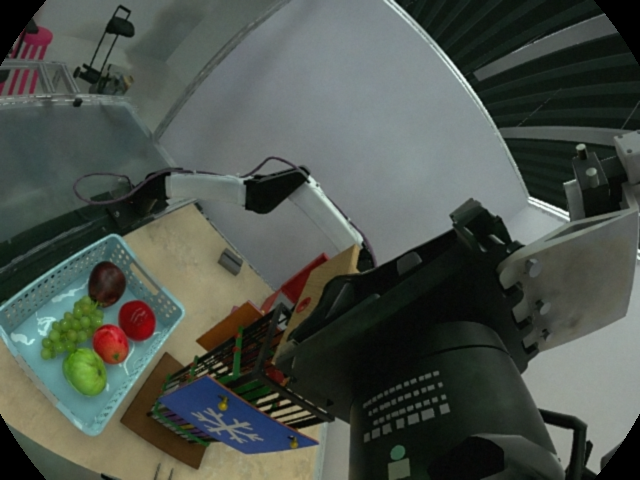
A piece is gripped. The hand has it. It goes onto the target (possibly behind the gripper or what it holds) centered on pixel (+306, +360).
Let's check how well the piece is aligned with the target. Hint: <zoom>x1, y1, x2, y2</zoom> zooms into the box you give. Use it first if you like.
<zoom>120, 200, 380, 460</zoom>
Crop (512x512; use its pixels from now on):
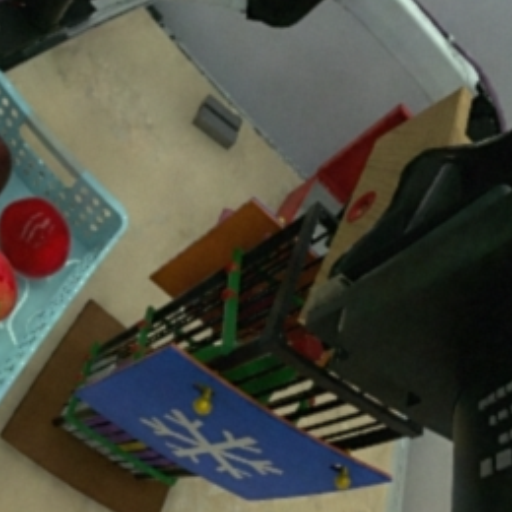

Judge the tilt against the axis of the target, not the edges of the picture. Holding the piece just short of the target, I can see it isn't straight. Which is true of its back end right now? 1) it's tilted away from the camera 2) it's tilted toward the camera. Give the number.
2

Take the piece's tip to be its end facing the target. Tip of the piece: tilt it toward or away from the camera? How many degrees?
Toward, 10°

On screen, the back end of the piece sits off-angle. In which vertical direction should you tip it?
Up

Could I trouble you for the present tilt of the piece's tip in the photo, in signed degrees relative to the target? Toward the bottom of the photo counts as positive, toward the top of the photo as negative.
-7°

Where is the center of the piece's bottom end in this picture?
x=425, y=285

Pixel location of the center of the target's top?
x=367, y=316

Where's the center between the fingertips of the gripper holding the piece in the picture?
x=454, y=161

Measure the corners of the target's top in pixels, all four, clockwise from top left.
x=318, y=199, x=430, y=297, x=424, y=436, x=268, y=340

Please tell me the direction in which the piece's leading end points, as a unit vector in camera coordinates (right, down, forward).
[-0.71, 0.50, 0.50]

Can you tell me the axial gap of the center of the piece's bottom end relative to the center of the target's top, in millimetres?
38 mm

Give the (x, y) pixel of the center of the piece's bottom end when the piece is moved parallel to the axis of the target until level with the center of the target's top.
x=366, y=315

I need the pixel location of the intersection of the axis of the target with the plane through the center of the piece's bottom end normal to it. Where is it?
x=426, y=286
